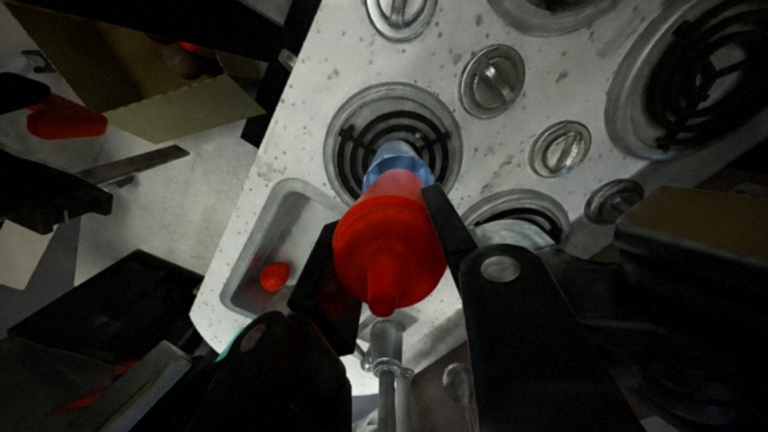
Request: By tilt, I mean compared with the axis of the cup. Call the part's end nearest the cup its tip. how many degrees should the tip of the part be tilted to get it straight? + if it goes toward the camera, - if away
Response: +12.2°
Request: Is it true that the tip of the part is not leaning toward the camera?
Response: Yes
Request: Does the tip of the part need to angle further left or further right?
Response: Further left
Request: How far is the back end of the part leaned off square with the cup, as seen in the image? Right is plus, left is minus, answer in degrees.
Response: -2.9°
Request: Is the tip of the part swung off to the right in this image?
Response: Yes.
